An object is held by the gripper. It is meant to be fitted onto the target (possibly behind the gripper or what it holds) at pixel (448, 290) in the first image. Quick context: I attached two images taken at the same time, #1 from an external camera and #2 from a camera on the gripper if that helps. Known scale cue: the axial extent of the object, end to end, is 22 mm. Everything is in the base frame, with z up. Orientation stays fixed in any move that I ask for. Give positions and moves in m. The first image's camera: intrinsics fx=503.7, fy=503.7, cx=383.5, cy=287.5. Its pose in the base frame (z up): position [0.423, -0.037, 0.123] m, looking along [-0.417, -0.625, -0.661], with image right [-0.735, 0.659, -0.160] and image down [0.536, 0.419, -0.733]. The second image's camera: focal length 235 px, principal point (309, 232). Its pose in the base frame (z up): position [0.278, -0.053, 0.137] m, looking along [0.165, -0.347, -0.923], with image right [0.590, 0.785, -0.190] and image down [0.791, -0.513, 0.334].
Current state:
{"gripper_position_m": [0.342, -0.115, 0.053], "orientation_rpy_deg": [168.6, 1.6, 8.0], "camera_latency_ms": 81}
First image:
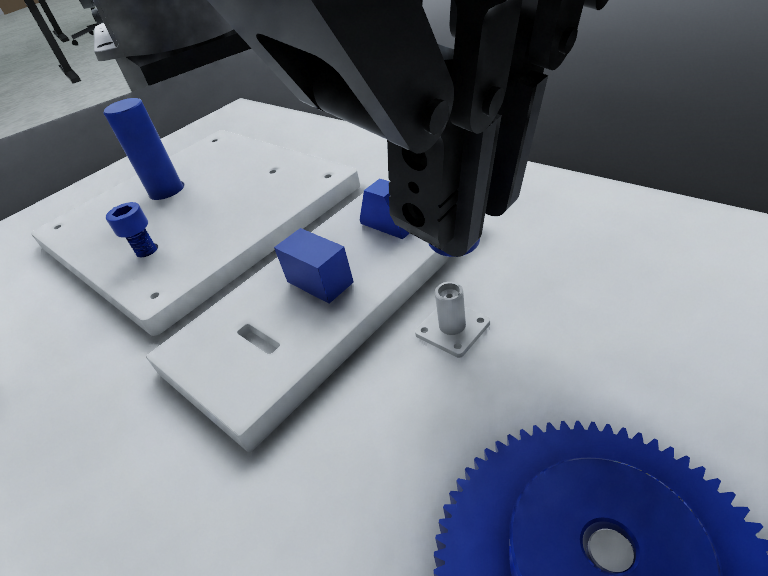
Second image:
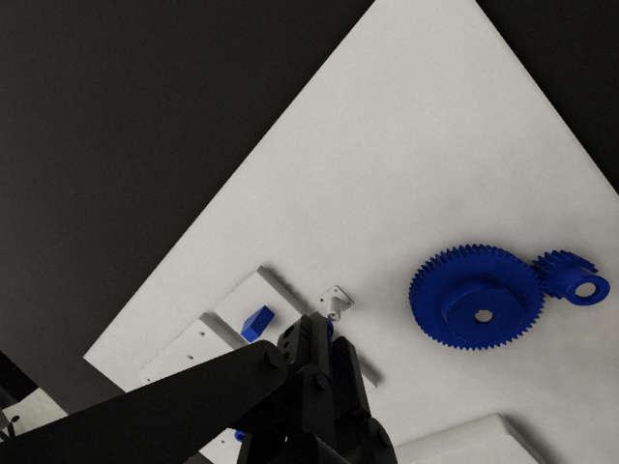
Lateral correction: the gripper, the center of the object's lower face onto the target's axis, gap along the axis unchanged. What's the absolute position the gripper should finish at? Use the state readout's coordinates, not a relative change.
[0.348, -0.112, 0.053]

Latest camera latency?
81 ms
